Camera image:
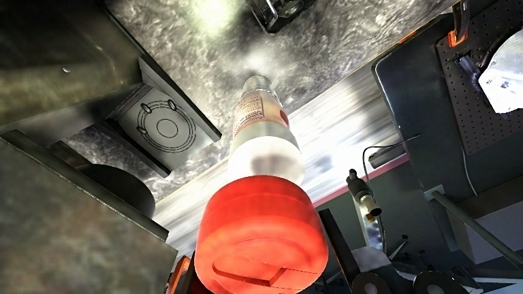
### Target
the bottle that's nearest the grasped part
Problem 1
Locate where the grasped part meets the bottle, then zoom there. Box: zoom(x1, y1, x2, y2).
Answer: zoom(130, 34, 390, 294)
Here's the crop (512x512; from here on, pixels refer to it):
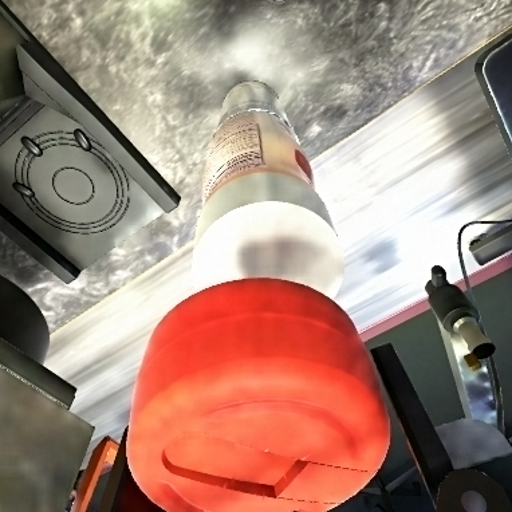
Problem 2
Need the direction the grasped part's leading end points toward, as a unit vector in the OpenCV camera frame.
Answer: [-0.06, -0.47, 0.88]
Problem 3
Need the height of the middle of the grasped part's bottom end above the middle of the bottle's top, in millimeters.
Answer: 40.6 mm
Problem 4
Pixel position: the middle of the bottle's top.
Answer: (268, 274)
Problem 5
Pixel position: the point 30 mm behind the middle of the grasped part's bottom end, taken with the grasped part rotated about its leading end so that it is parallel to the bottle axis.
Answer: (256, 459)
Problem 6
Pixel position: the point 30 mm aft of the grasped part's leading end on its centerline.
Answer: (259, 458)
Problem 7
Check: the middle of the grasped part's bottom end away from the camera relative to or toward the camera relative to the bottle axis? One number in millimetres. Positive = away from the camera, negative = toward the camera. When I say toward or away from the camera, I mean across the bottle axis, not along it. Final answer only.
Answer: 8.0
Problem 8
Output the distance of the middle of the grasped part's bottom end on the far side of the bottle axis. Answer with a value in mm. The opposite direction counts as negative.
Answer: 8.0
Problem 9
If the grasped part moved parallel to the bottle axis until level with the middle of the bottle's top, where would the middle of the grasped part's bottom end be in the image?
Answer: (251, 290)
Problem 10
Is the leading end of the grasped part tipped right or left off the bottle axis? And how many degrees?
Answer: left, 1°
